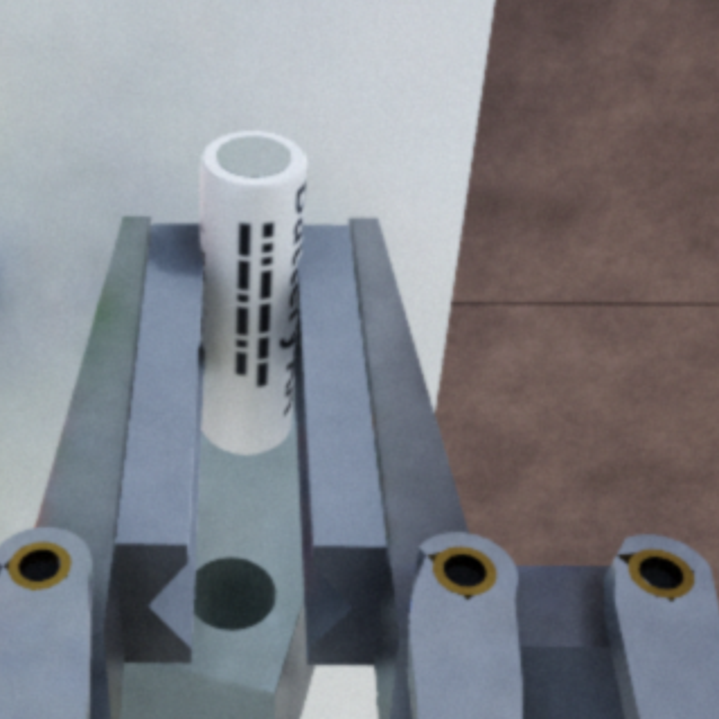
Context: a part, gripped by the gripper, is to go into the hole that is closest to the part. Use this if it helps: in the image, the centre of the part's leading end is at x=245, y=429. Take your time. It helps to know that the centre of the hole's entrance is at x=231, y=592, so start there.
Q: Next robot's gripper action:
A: Shift the part 1.7 mm to the left and 4.8 mm toward the viewer. Then guide it straight in.

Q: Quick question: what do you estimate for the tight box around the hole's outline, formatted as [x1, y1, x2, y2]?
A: [186, 557, 275, 630]

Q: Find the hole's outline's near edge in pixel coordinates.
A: x=230, y=630

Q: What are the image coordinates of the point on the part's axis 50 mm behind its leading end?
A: x=253, y=156

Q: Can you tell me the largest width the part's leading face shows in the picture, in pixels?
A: 87 px

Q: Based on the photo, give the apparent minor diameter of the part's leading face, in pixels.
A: 61 px

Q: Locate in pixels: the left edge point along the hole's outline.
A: x=186, y=591

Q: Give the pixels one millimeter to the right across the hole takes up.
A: 5.9

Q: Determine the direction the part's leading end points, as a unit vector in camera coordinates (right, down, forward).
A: [-0.01, 0.79, 0.61]

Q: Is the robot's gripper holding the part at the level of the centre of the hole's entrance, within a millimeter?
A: no

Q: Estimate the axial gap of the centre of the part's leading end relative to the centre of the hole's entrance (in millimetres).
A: 33.9 mm

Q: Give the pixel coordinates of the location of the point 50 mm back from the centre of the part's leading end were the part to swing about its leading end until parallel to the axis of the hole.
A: x=252, y=158

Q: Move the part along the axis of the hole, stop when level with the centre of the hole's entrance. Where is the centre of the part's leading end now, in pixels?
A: x=242, y=570
